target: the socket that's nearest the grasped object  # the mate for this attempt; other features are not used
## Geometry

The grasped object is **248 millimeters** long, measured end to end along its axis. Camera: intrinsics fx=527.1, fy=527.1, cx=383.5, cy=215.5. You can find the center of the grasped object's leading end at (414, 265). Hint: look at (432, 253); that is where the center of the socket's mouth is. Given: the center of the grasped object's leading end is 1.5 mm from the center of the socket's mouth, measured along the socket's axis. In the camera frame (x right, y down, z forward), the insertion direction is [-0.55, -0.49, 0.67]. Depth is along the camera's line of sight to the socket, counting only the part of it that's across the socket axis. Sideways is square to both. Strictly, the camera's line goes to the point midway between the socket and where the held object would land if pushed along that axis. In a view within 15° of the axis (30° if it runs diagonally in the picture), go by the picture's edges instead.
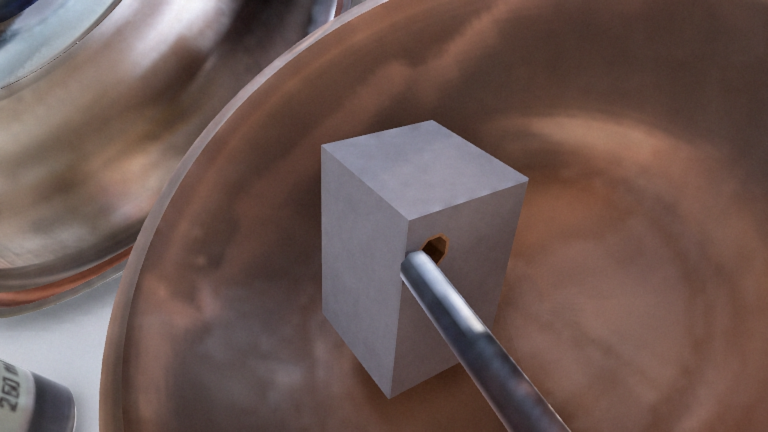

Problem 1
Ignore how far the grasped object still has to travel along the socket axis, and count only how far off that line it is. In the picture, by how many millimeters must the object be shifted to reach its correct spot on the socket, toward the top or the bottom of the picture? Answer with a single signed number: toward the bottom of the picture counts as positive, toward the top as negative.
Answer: -4.8 mm
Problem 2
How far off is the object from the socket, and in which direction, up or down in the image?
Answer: 4.8 mm down
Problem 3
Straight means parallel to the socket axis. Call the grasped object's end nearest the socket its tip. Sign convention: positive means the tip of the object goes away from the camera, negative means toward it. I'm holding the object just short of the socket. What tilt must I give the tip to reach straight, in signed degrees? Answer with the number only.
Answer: -13.8
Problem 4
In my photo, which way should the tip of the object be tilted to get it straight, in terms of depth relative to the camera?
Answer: Toward the camera
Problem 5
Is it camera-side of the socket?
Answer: Yes.
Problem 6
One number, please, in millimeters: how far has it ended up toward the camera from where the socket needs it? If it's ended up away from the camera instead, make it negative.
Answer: +4.3 mm
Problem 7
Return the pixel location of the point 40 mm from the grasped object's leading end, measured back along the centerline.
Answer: (507, 389)
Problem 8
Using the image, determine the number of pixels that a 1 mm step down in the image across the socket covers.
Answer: 4.2
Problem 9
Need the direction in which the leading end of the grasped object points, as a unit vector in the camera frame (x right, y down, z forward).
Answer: [-0.34, -0.44, 0.83]
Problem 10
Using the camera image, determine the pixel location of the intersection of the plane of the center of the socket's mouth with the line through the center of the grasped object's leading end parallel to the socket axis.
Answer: (410, 261)
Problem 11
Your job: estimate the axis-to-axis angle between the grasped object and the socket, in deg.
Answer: 15.1 degrees
